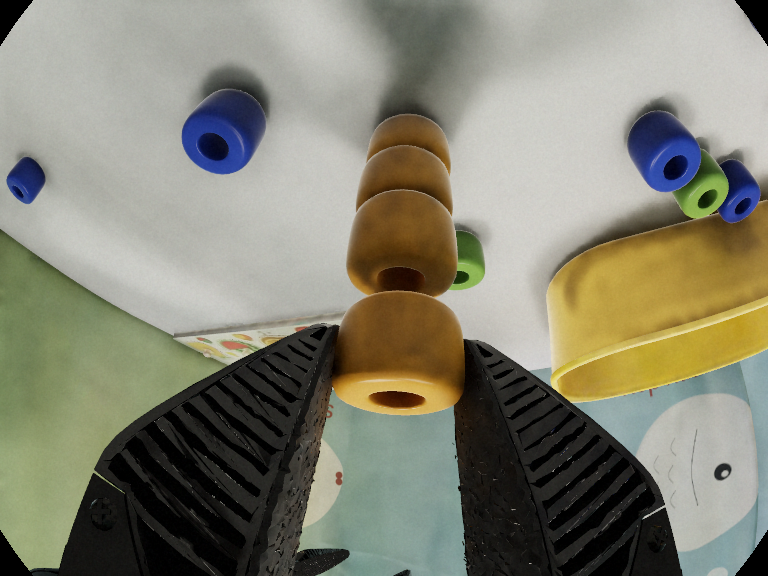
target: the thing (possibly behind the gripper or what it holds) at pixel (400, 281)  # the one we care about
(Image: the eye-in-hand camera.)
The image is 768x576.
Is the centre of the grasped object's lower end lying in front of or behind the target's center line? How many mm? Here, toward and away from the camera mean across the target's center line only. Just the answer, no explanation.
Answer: Behind, 2 mm
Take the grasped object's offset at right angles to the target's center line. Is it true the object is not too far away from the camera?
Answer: No
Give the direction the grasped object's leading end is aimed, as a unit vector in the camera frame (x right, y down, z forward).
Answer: [0.08, -0.79, 0.61]
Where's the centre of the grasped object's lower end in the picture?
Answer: [401, 322]
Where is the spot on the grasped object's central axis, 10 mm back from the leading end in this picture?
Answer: [399, 361]
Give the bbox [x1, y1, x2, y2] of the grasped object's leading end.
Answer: [345, 287, 458, 347]
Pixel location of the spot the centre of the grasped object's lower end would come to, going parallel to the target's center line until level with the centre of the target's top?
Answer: [403, 286]
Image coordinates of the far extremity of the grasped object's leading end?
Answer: [399, 348]
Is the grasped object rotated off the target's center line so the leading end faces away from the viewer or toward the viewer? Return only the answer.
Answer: Away
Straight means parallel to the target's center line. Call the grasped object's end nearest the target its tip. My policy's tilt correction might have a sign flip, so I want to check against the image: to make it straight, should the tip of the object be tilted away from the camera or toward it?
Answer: The tip should be tilted toward the camera.
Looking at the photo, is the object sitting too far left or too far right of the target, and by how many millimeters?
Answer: Too far right, 1 mm
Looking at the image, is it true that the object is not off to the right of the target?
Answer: No
